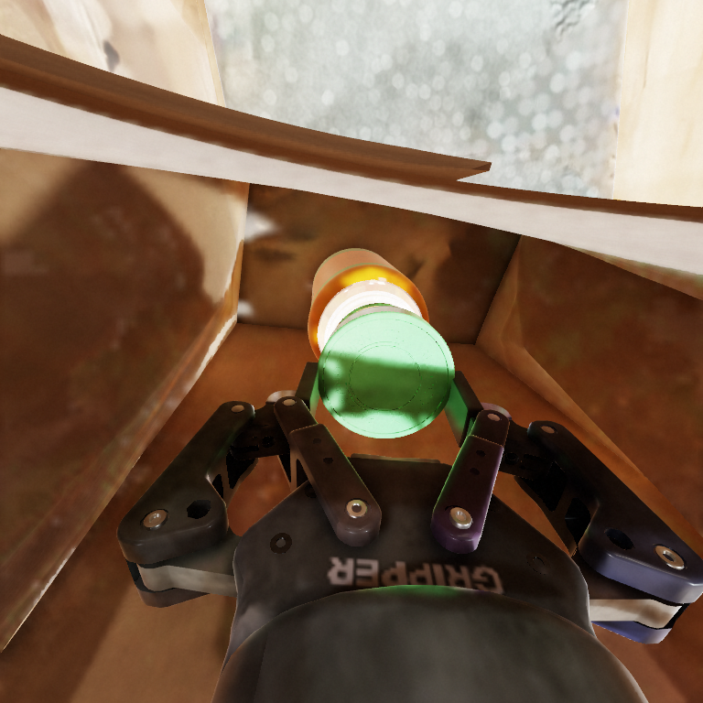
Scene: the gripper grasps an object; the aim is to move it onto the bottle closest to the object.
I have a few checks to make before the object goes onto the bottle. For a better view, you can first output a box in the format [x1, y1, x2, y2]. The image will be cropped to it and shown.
[300, 270, 480, 450]
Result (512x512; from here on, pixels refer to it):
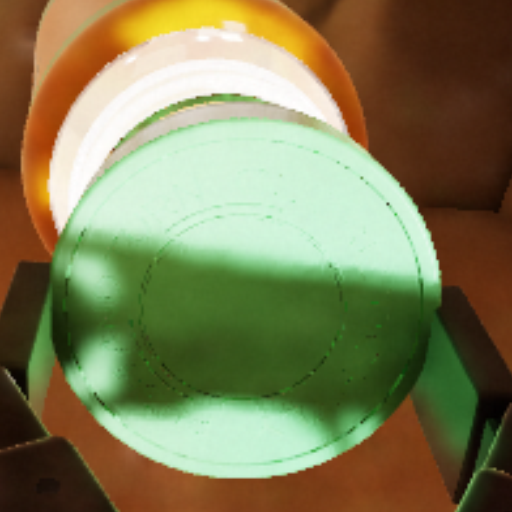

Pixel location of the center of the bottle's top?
(220, 230)

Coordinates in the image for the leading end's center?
(236, 273)

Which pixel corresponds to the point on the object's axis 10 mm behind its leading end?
(239, 292)

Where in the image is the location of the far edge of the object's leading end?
(286, 418)

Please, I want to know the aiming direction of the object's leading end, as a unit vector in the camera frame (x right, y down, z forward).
[0.04, -0.32, 0.95]

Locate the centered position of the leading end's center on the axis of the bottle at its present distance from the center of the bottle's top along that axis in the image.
(235, 270)

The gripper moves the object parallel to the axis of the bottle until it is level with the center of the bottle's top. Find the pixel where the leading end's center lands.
(222, 234)

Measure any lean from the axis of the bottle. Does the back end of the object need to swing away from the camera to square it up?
Yes
